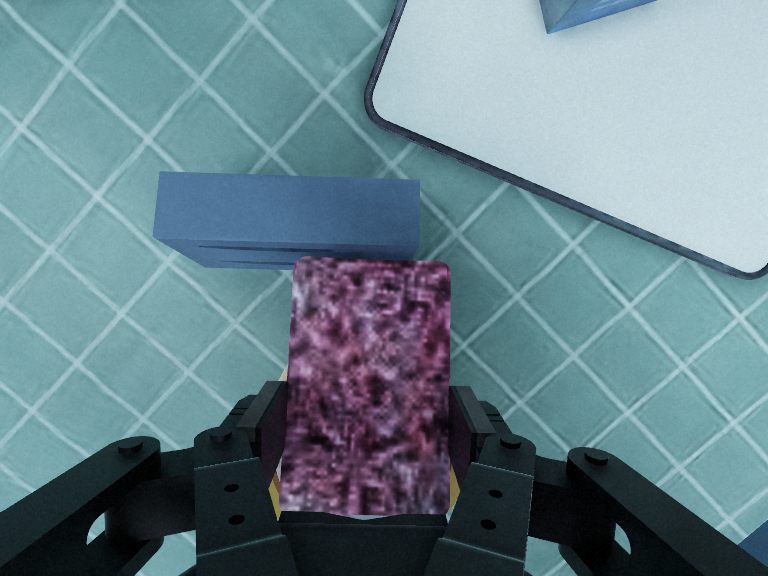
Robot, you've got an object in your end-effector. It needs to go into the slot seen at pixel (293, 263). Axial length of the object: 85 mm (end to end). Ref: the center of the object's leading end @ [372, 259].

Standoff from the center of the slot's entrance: 1.8 mm
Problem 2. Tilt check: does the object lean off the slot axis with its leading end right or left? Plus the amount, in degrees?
Right, 0.4°
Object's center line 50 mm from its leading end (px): [368, 403]
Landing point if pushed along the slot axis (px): [373, 254]
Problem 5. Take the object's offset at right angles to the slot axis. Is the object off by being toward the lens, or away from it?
Toward the lens, 22.7 mm.
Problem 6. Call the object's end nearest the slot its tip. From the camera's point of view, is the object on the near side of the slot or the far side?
The near side.
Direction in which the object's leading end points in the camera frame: [0.03, -0.98, 0.17]
